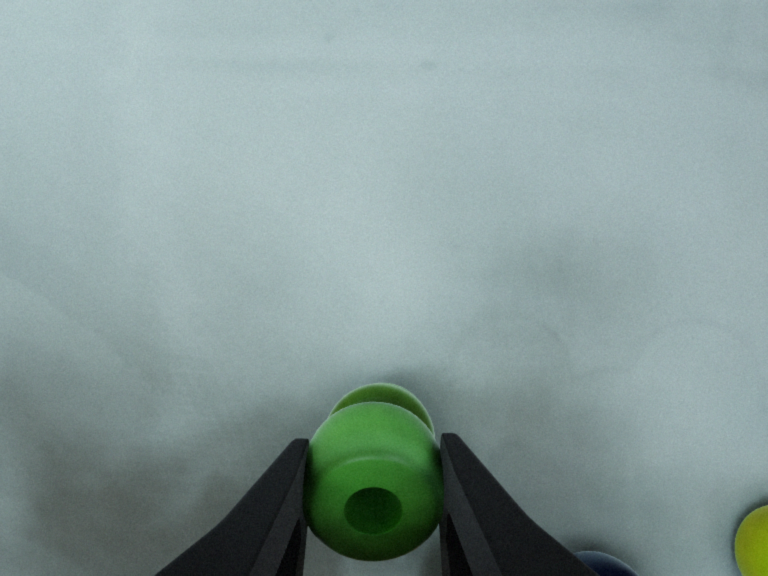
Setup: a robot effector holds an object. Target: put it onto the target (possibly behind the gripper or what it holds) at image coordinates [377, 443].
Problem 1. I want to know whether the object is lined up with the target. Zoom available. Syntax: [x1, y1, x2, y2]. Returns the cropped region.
[300, 350, 500, 550]
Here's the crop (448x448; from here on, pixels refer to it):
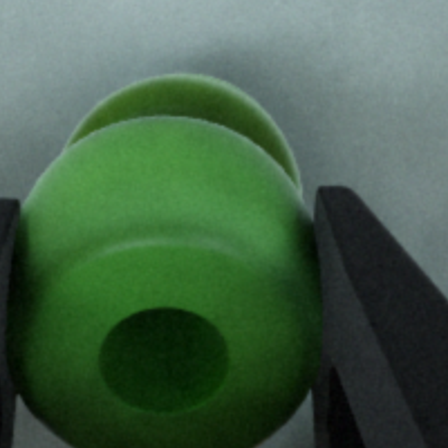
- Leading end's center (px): [164, 225]
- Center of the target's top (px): [173, 209]
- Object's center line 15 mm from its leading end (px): [164, 333]
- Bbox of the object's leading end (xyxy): [30, 108, 297, 335]
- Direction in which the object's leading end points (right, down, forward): [-0.02, -0.32, 0.95]

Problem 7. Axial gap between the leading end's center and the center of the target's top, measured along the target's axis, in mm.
Unclear when looking along the axis: probably 5 to 20 mm. A look from the side would settle it.
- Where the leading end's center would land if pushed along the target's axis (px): [171, 210]

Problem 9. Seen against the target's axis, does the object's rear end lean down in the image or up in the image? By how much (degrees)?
Down, 29°

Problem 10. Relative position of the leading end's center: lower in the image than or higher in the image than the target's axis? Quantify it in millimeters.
Lower, 0.2 mm

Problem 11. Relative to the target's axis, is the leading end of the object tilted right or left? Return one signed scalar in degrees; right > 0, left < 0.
-3

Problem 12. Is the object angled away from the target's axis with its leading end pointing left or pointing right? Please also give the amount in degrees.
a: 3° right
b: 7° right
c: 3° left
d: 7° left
c
